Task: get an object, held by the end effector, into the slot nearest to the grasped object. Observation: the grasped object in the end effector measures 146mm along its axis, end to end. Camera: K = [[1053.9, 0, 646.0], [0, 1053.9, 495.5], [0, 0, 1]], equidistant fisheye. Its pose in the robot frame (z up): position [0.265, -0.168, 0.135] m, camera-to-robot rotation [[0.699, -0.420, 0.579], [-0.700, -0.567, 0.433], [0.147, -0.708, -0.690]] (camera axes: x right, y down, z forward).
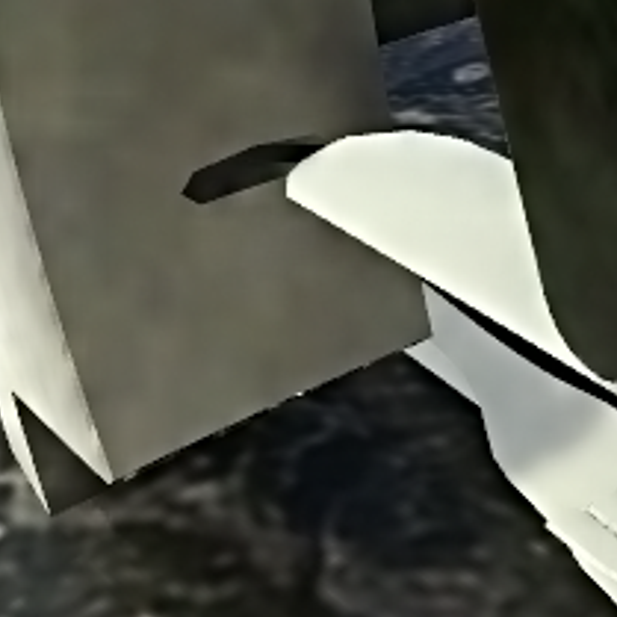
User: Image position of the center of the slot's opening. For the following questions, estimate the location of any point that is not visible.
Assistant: (258, 164)

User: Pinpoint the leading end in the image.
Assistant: (344, 148)

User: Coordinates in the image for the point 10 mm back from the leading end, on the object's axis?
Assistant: (419, 184)

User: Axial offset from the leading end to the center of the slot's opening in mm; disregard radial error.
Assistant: 21.3 mm

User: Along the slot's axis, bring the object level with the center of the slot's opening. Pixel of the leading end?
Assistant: (222, 146)

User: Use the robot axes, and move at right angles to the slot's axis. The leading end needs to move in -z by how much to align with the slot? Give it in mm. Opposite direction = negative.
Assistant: 2.3

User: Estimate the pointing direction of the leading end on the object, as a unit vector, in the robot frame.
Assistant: [0.08, 0.98, -0.18]

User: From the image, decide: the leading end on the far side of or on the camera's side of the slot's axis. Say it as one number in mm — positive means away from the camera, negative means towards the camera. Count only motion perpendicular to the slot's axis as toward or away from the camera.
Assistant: -3.5

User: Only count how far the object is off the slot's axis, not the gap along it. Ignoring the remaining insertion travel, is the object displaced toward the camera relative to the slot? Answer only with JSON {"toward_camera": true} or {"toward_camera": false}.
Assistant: {"toward_camera": true}

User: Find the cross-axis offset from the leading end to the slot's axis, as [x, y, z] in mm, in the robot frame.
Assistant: [2.9, -0.9, -2.3]

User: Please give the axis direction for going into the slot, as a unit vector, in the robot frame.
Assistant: [0.00, 0.94, -0.35]

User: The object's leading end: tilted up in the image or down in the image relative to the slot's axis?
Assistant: up

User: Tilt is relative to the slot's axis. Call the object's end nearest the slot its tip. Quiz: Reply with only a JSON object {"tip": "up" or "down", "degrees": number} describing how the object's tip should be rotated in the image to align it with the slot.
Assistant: {"tip": "down", "degrees": 11}

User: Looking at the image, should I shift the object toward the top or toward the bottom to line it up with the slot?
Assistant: Shift it toward the bottom of the image.

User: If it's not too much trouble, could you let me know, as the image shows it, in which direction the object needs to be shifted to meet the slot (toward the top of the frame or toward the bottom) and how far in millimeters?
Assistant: Toward the bottom of the frame, 1.5 mm
